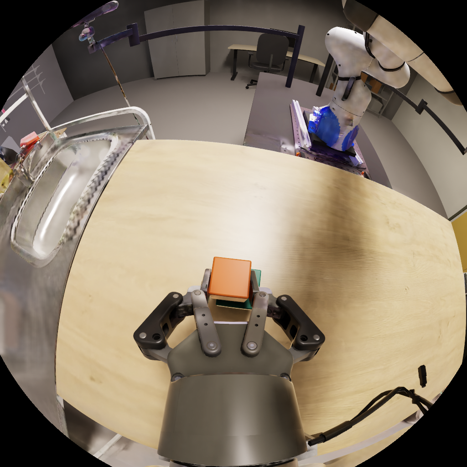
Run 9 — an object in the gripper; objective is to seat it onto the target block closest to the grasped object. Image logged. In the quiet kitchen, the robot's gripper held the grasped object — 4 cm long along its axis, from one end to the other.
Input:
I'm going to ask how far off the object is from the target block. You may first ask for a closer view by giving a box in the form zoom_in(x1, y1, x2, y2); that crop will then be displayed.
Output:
zoom_in(170, 230, 280, 340)
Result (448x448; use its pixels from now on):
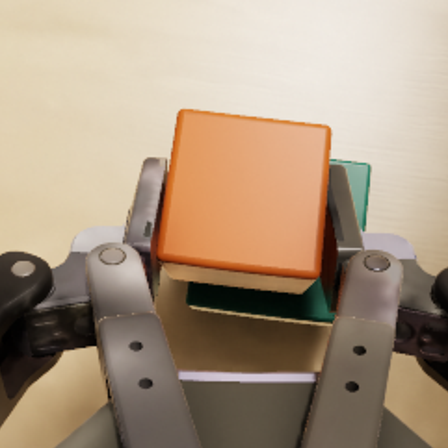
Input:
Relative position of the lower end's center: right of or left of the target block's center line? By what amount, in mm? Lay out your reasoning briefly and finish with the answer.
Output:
Lower end at [243, 222], target block at [281, 233]
Gap along the axis ≈ 3.9 mm
Pushed straight on, it lands at [243, 224]
Its miss has a component of 38.6 px left
Scale that way ≈ 3.38 px/mm
Offset = 38.6 / 3.38 = 11.4 mm
Answer: 11.4 mm left
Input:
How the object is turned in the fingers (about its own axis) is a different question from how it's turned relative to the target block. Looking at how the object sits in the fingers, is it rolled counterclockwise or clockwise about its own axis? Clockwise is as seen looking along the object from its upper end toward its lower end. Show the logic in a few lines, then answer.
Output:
Across its lower end, its midline runs from [176, 213] to [310, 229]
Square in the fingers, that would run from [176, 219] to [310, 223]
So it's rolled about 5° clockwise
Answer: Clockwise
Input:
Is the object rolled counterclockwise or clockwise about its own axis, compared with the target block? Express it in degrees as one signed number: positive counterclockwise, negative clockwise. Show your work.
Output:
Across its lower end, its midline runs from [176, 213] to [310, 229]
Matched to the target block, that would run from [176, 212] to [310, 230]
So it's rolled about 1° counterclockwise
Answer: 1
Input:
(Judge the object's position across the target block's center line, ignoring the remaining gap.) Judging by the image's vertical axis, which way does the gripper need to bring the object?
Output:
Down
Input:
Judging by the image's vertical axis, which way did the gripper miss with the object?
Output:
Up
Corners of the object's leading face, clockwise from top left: [186, 151], [316, 166], [304, 294], [167, 278]
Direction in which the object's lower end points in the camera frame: [-0.04, 0.46, 0.89]
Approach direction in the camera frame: [-0.05, 0.41, 0.91]
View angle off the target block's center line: 9°
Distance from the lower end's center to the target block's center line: 11.8 mm
